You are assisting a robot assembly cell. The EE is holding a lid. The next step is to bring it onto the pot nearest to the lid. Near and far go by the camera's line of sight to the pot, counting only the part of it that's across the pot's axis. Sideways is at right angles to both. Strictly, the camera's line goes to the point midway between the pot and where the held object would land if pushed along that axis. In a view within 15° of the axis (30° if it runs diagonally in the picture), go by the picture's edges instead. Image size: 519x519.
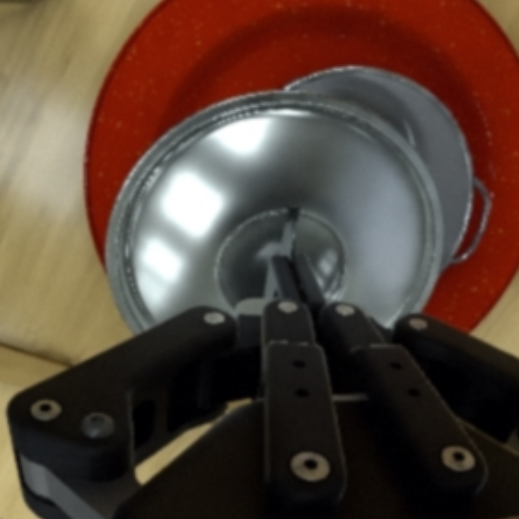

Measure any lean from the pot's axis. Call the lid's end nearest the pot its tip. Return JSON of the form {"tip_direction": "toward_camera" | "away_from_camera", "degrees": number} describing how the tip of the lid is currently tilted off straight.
{"tip_direction": "toward_camera", "degrees": 6}
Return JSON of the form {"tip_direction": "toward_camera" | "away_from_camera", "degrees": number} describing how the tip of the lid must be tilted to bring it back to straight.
{"tip_direction": "away_from_camera", "degrees": 6}
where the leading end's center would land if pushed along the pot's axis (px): (268, 218)
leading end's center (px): (279, 259)
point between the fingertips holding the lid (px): (284, 280)
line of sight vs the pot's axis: 23 degrees
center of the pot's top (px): (354, 204)
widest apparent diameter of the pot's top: 265 px
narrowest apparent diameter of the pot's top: 247 px
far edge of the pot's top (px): (405, 305)
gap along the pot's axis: 45.5 mm
